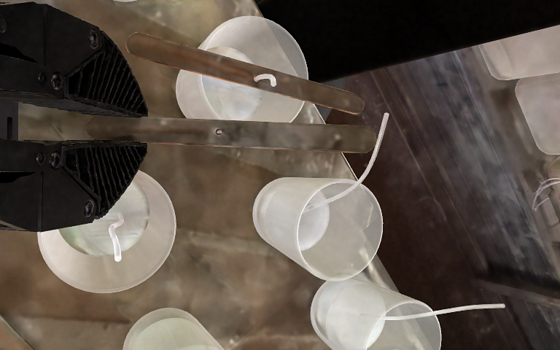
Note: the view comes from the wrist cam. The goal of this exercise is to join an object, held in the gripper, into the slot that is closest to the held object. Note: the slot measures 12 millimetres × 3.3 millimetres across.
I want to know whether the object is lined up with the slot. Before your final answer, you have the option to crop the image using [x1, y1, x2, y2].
[0, 20, 230, 250]
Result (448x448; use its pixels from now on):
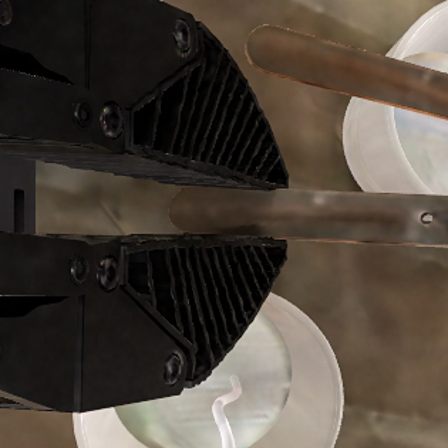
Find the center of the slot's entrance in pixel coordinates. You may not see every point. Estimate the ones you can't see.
[19, 216]
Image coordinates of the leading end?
[170, 209]
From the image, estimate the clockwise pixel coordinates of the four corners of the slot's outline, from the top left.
[13, 188], [24, 189], [24, 244], [13, 243]
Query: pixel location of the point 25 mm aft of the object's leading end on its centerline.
[281, 214]
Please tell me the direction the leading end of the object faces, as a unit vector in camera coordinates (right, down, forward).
[-0.99, -0.05, 0.11]
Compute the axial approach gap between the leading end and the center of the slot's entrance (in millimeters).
34.4
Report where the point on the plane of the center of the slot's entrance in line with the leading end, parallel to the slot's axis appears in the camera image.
[19, 205]
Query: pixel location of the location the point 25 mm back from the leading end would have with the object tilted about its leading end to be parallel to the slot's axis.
[282, 212]
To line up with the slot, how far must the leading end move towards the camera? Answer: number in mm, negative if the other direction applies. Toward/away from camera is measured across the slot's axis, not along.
0.4
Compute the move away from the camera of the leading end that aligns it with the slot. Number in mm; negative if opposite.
-0.4
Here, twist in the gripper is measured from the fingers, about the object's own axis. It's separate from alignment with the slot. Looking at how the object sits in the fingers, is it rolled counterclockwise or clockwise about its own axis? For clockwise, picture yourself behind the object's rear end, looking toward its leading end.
clockwise
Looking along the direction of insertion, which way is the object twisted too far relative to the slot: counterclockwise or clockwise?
clockwise
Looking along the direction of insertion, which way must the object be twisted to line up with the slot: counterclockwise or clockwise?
counterclockwise
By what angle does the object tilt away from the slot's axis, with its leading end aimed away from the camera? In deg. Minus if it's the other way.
1
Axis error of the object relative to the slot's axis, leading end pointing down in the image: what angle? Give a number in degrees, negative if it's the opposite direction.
-1
